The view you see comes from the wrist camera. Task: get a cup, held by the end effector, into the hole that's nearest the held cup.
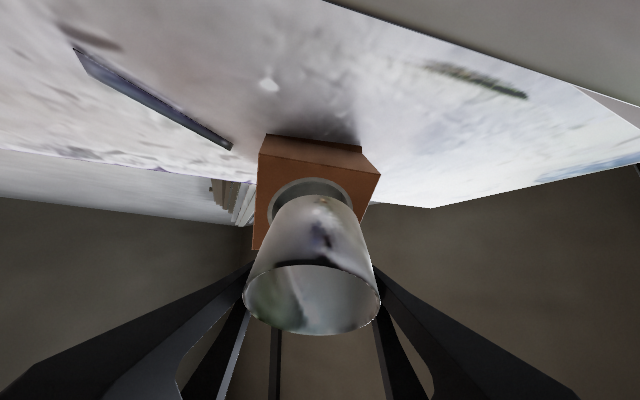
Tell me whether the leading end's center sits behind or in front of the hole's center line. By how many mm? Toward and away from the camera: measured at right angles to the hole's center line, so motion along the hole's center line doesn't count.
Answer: in front, 13.8 mm
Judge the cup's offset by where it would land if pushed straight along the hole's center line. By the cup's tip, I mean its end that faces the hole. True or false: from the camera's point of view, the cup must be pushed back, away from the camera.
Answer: True
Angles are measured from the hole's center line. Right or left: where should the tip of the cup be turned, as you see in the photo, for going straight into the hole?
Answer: left
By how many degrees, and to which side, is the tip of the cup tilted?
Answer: 9° to the right
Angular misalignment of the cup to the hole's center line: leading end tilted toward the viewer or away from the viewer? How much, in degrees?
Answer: toward, 1 deg
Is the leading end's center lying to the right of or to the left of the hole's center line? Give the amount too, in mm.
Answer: right, 2.4 mm
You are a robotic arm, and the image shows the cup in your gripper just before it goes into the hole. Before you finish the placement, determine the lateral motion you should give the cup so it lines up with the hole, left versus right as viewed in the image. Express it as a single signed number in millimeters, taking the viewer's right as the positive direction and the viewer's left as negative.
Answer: -2.4 mm
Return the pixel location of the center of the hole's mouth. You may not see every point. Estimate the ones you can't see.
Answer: [311, 216]
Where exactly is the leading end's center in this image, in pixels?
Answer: [316, 228]
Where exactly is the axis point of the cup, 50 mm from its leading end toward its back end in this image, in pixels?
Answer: [312, 301]
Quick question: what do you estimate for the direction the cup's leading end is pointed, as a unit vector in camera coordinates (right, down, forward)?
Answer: [0.03, -0.58, 0.82]
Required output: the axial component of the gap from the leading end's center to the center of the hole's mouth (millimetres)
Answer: 32.6 mm
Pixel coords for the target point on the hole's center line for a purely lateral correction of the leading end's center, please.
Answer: [315, 243]
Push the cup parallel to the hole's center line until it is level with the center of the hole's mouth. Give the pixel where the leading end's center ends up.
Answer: [312, 202]
